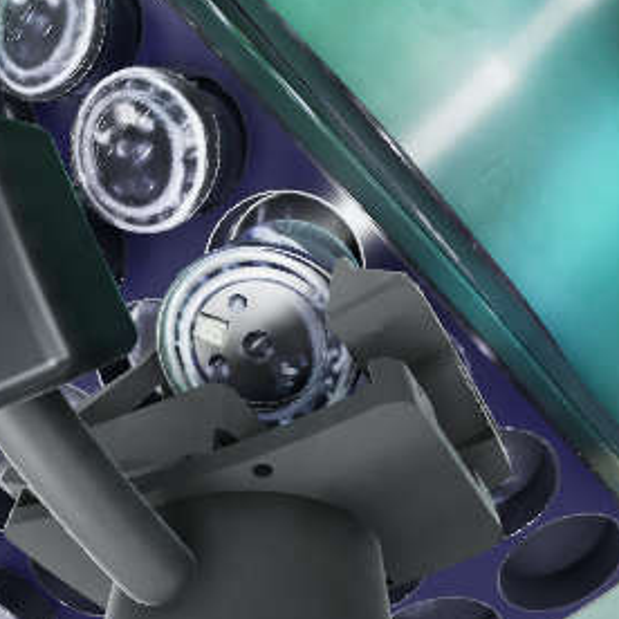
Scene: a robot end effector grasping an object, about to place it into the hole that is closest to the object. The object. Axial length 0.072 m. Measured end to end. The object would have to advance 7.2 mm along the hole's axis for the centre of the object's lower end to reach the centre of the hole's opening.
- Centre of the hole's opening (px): (282,270)
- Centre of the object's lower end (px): (286,295)
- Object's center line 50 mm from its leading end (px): (267,328)
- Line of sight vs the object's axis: 17 deg
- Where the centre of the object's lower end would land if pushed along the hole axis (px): (289,291)

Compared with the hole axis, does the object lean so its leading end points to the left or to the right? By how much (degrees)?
Left, 2 deg

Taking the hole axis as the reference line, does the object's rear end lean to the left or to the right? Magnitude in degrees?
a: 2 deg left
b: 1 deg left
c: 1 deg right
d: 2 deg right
d

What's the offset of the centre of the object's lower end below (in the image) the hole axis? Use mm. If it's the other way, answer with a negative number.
10

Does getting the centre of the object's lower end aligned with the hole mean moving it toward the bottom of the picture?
No
